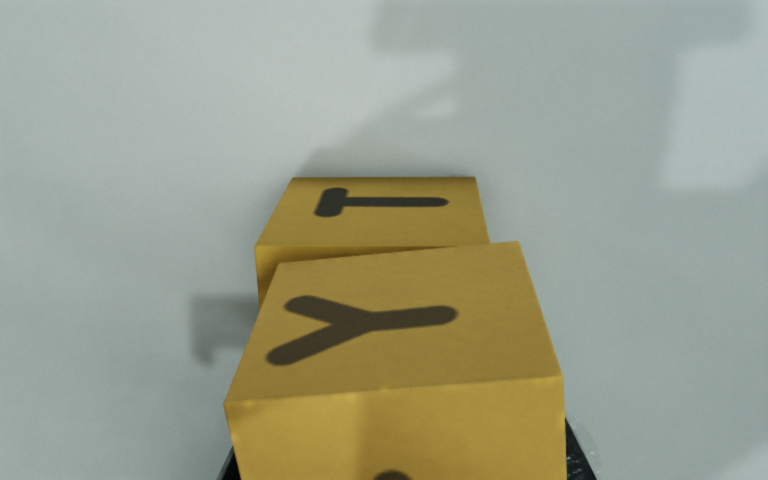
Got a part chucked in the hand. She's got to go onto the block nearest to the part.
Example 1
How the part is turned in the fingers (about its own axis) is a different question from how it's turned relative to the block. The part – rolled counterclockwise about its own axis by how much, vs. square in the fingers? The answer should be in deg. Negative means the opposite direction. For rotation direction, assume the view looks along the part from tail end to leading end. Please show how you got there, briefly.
Across its leading end, its midline runs from (297, 364) to (524, 345)
Square in the fingers, that would run from (296, 356) to (524, 353)
So it's rolled about 5° counterclockwise
So: 5

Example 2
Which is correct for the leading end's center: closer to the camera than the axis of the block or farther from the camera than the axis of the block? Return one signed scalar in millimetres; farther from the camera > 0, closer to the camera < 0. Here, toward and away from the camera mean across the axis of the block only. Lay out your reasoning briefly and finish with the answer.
Leading end at (409, 355), block at (374, 350)
Gap along the axis ≈ 2.0 mm
Pushed straight on, it lands at (409, 350)
Its miss has a component of 2.9 px closer to the camera
Scale that way ≈ 4.01 px/mm
Offset = 2.9 / 4.01 = 0.7 mm
So: -0.7

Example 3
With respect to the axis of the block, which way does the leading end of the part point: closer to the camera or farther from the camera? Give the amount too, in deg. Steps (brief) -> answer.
Leading end at (409, 355)
30 mm back along its center line: (408, 444)
If it were straight, that would be at (406, 441)
The difference has a component of 3.1 px farther from the camera
At about 4.64 px/mm, that's 3.1 / 4.64 = 0.7 mm
Its tail end leans asin(0.7 / 30) = 1° that way, so its leading end points closer to the camera
So: 1° closer

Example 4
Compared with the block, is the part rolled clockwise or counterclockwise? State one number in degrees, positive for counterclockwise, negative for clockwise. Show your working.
Across its leading end, its midline runs from (297, 364) to (524, 345)
Matched to the block, that would run from (295, 355) to (524, 355)
So it's rolled about 6° counterclockwise
So: 6
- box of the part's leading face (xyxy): [277, 239, 529, 455]
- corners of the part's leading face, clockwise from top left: (277, 262), (519, 239), (529, 440), (314, 455)
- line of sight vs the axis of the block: 30°
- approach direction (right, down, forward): [0.05, -0.37, 0.93]
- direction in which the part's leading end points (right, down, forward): [0.04, -0.39, 0.92]
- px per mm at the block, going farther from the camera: 4.0
